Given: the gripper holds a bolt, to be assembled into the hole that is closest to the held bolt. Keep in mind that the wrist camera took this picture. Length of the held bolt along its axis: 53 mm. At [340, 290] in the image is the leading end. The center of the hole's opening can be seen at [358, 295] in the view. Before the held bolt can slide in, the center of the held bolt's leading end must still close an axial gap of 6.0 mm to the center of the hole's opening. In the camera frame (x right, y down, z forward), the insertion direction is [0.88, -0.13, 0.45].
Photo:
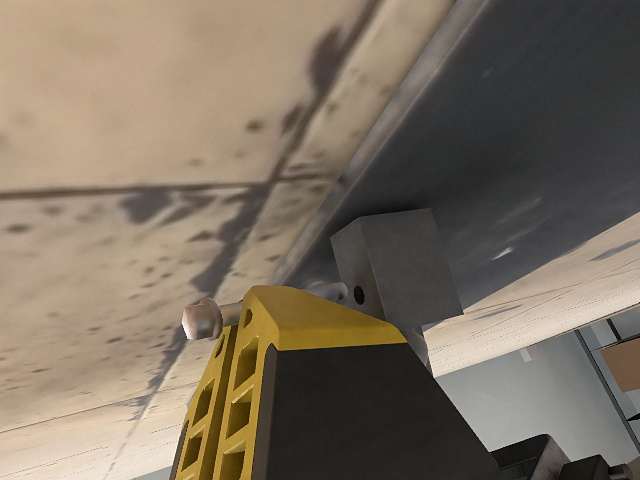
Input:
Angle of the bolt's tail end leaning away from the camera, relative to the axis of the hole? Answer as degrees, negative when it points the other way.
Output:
-15

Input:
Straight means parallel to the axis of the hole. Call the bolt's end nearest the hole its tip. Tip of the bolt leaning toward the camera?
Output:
No

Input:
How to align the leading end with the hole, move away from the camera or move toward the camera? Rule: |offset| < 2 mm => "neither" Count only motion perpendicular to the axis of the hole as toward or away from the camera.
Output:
neither
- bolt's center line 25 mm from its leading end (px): [279, 304]
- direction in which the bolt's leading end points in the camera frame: [0.74, -0.08, 0.67]
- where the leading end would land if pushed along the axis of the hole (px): [356, 287]
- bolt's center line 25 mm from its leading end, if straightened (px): [269, 305]
